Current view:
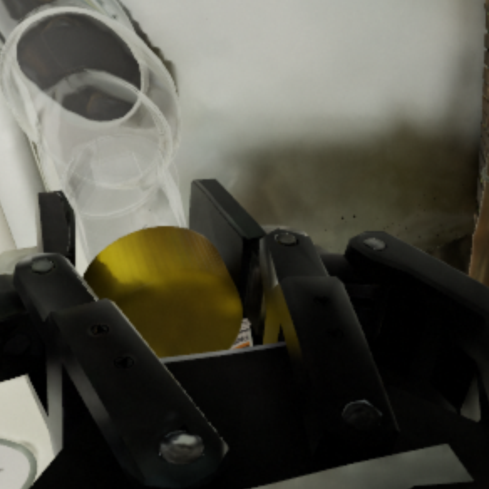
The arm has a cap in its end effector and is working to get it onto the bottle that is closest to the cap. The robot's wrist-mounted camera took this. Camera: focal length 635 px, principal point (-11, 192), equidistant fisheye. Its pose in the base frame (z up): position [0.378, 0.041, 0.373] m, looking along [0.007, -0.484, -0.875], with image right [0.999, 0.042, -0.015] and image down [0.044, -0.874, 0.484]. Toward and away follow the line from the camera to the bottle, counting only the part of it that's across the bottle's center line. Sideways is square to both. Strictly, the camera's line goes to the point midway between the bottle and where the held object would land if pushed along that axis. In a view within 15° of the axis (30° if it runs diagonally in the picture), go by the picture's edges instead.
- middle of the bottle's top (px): (131, 226)
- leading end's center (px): (152, 287)
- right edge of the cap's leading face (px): (222, 262)
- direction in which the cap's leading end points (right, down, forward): [-0.02, -0.51, 0.86]
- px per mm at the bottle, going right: 4.0
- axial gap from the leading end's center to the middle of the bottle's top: 17.4 mm
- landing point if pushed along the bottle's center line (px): (138, 245)
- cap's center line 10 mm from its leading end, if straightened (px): (160, 315)

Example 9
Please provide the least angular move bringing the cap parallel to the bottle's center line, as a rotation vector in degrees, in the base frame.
[-2, -2, 0]

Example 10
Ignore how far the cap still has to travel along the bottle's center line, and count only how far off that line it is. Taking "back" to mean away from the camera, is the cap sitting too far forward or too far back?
too far back

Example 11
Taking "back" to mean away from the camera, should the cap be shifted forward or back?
forward

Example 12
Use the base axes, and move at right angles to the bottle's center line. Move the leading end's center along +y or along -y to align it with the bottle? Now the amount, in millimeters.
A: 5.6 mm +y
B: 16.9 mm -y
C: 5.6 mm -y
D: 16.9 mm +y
A

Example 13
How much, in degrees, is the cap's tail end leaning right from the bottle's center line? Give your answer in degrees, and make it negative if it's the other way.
+1

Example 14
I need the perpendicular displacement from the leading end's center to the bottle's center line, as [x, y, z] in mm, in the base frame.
[-2.9, 5.6, 0.0]

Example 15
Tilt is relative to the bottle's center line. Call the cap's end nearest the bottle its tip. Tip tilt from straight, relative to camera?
2° toward the camera.

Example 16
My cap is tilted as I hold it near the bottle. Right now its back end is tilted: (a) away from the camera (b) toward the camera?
a
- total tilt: 3°
